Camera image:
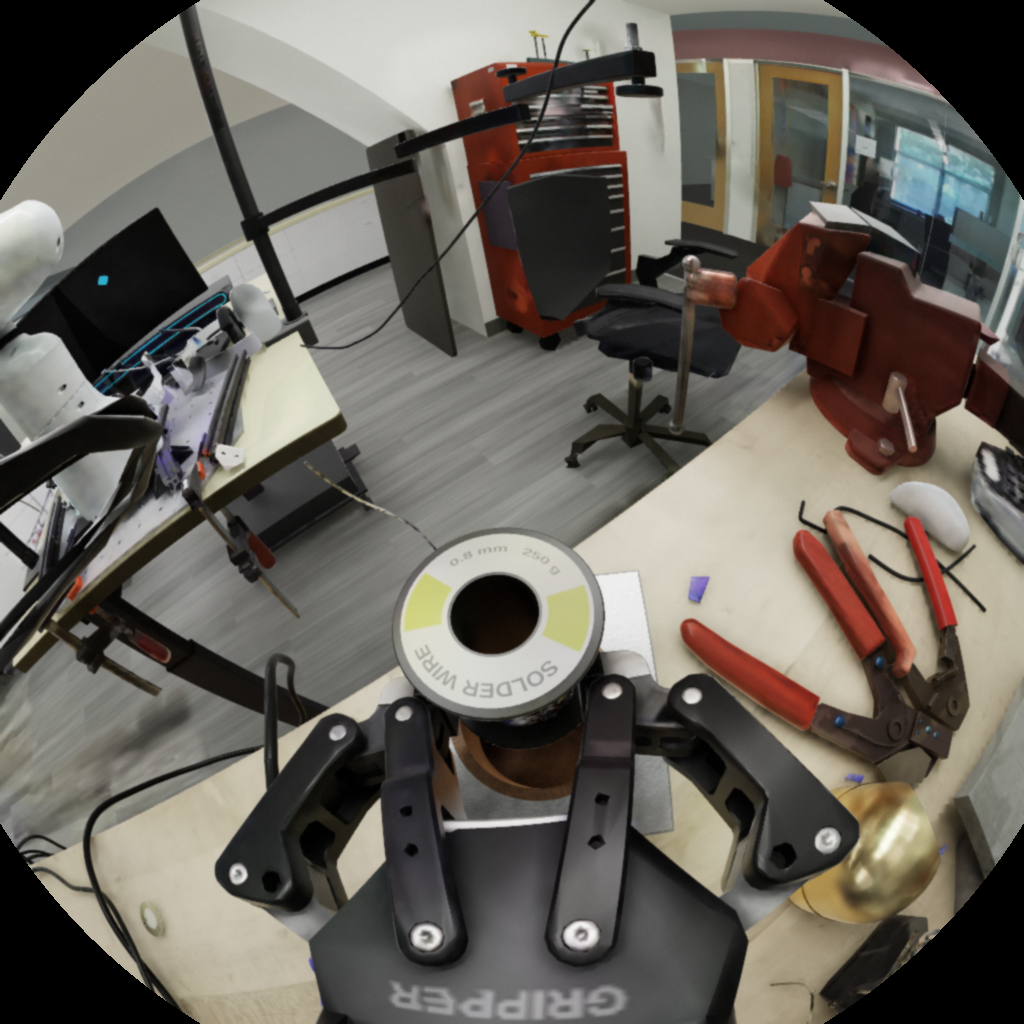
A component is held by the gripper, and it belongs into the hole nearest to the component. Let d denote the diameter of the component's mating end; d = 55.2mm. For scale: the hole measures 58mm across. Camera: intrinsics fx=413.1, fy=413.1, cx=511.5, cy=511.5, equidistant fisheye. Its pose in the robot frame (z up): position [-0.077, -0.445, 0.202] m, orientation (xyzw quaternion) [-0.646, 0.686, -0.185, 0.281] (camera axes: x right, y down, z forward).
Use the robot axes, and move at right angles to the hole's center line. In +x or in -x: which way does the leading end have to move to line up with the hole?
-x
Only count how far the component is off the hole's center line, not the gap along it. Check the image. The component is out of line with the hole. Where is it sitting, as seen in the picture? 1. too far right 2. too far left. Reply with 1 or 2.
2
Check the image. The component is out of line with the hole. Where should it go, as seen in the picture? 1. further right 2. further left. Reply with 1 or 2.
1
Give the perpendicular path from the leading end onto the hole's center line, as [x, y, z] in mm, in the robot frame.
[-12.7, -5.0, 0.0]
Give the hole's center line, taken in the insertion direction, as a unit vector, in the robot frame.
[0.00, 0.00, -1.00]
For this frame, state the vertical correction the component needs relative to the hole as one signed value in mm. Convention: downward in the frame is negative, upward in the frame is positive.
-12.6 mm
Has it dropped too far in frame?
No
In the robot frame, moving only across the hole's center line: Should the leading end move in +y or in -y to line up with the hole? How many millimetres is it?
5.0 mm -y
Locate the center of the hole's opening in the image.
x=538, y=711
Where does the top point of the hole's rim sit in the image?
x=536, y=638
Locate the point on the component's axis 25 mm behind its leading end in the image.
x=513, y=653
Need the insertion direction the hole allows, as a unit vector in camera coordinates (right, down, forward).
[0.15, 0.62, 0.77]
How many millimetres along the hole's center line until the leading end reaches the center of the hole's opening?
Can't tell exactly when looking along the axis: roughly 0 to 16 mm. A side view would help.
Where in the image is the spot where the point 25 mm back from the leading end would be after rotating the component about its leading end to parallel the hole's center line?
x=512, y=656
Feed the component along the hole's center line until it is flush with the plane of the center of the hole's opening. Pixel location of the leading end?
x=523, y=679
